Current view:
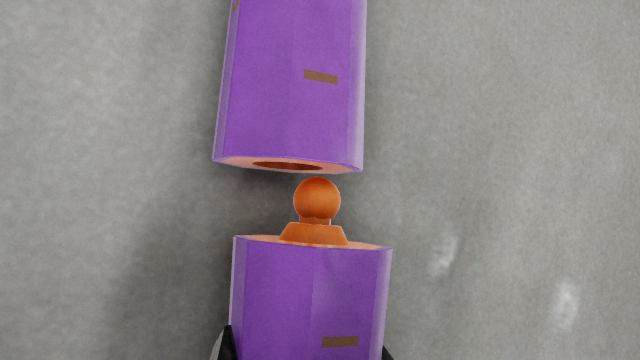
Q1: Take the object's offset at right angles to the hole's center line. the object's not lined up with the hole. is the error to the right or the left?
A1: to the right
